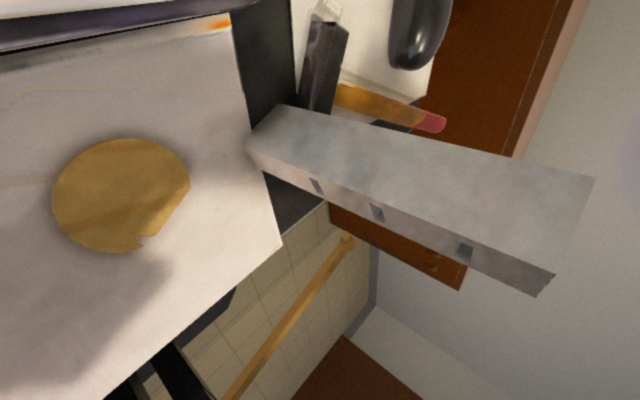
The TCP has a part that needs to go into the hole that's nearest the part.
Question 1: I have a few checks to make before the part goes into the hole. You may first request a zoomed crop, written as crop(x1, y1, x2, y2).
crop(280, 150, 460, 330)
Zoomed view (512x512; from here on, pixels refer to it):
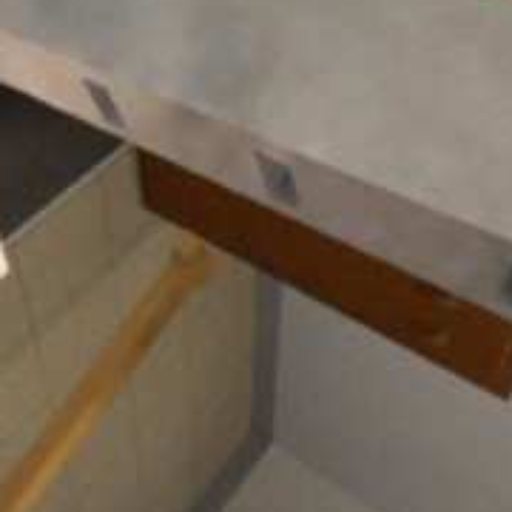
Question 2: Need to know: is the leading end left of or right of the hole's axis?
Left
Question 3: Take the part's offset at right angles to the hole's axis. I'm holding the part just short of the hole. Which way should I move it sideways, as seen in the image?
Right.
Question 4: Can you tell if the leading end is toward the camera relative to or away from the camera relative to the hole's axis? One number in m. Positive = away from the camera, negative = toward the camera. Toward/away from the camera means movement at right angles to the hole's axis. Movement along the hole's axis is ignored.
-0.0006
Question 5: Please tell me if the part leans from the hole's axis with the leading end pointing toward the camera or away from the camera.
Toward
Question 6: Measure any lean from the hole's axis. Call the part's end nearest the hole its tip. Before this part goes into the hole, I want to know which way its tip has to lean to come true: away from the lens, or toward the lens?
Away from the lens
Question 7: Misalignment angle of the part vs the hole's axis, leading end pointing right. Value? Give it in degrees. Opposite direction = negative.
1.3
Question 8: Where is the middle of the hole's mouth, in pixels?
(278, 181)
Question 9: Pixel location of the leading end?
(203, 248)
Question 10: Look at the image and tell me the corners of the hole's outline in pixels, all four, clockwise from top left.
(253, 150), (288, 165), (301, 211), (269, 196)
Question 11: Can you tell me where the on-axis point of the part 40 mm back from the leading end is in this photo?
(26, 486)
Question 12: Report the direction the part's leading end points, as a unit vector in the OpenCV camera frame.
[0.61, -0.75, 0.24]
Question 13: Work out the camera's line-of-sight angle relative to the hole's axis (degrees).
67.6°
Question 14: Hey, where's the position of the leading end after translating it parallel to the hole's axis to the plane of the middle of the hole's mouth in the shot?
(261, 168)
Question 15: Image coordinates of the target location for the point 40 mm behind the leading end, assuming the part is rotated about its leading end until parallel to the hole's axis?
(30, 492)
